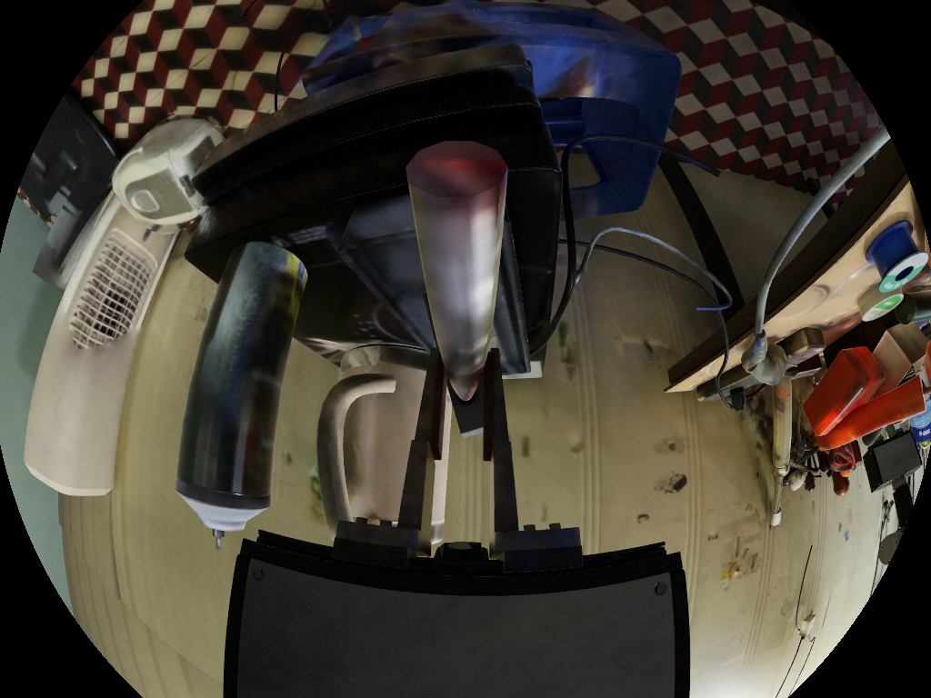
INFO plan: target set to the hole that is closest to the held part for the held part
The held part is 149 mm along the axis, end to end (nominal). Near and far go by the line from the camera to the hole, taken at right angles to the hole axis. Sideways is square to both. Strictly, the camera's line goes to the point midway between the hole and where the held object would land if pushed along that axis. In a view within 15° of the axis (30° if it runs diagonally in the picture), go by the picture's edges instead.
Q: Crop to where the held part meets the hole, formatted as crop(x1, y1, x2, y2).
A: crop(410, 330, 510, 430)
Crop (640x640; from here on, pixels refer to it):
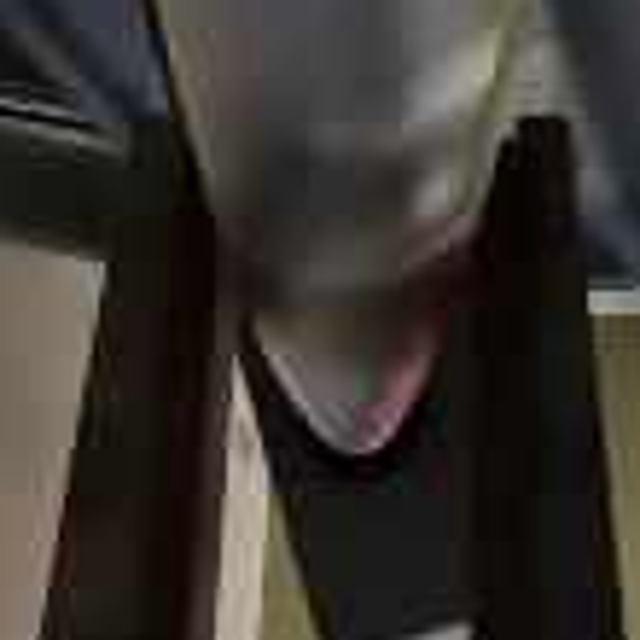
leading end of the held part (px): x=355, y=411
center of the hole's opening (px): x=360, y=413
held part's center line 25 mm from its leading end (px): x=352, y=328
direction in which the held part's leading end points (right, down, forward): [0.01, 0.39, 0.92]
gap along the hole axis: 3 mm
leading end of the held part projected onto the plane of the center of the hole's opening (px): x=360, y=419
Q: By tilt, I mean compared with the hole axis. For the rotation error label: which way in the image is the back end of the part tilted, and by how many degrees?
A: Right, 7°
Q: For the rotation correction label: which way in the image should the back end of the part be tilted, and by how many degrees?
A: Left, 7°
